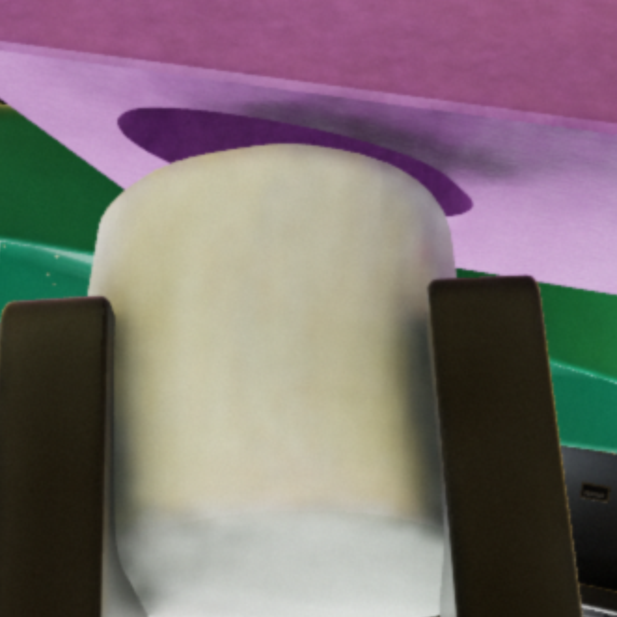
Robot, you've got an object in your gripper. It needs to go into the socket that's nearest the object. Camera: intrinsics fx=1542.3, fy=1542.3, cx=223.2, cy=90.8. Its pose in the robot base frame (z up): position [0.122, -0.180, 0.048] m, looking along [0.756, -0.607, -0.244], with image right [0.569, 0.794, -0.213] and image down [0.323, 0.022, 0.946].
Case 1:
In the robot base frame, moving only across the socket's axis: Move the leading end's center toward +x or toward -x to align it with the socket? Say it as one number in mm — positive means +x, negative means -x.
7
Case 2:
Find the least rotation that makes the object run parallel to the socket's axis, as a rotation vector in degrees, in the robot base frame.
[21, 8, 0]
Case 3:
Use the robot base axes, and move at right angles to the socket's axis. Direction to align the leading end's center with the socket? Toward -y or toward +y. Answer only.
-y
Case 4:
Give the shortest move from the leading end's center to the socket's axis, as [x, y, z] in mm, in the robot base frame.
[7.4, -5.1, 0.0]
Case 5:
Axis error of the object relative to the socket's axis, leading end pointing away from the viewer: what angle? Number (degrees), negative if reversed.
19
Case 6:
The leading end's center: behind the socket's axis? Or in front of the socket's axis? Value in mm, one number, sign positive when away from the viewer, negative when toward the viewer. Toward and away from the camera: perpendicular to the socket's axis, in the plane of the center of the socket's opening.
-9
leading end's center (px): (277, 221)
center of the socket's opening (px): (291, 166)
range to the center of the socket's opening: 13.3 cm
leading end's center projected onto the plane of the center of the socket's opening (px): (294, 143)
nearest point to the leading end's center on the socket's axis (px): (275, 239)
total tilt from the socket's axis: 22 degrees
